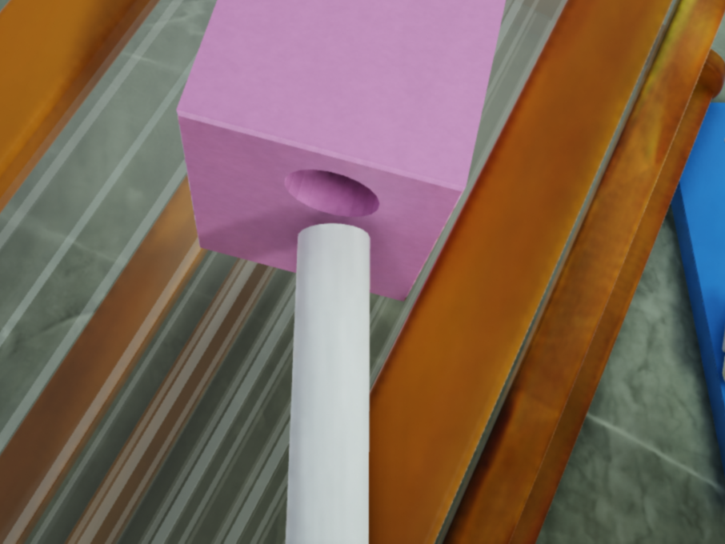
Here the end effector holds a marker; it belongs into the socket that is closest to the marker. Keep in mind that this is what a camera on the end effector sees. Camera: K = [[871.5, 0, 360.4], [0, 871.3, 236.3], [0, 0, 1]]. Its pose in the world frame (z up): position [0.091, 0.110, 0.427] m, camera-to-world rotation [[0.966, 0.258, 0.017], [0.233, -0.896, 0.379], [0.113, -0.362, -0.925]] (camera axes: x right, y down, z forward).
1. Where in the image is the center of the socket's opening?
[331, 194]

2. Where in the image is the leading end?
[333, 238]

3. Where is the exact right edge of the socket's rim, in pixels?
[379, 207]

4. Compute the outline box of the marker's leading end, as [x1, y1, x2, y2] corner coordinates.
[297, 223, 369, 251]

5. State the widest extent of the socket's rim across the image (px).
98 px

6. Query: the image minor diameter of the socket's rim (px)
40 px

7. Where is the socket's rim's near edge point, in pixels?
[337, 173]

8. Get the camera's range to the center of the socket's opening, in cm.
11.2 cm

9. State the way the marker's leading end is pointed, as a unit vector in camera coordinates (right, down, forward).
[0.01, -0.92, 0.39]

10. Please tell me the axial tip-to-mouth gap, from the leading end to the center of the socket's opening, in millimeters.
3.5 mm

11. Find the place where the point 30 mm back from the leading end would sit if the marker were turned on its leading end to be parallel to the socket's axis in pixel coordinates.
[272, 463]

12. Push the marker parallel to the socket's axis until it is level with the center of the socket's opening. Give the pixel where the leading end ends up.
[340, 214]

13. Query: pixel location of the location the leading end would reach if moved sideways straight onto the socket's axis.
[324, 218]

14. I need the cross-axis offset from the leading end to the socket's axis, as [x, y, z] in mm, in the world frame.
[-1.7, 0.0, 5.6]

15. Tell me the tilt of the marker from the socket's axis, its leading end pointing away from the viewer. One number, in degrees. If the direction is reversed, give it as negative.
2

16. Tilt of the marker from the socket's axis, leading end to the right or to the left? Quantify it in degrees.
left, 13°

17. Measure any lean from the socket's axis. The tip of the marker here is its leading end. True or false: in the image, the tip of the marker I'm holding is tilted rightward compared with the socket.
False

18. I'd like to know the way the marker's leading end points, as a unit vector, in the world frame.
[-0.22, 0.97, -0.03]

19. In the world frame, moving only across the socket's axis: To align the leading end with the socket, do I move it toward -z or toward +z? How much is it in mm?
+z, 5.6 mm

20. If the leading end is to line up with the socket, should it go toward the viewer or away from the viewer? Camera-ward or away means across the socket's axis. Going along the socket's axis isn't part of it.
toward

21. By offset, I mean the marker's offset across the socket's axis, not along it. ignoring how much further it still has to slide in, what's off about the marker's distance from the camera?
it's too far

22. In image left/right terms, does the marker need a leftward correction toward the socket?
Yes

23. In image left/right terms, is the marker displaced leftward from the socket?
No

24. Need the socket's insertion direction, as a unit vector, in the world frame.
[0.00, 1.00, 0.00]
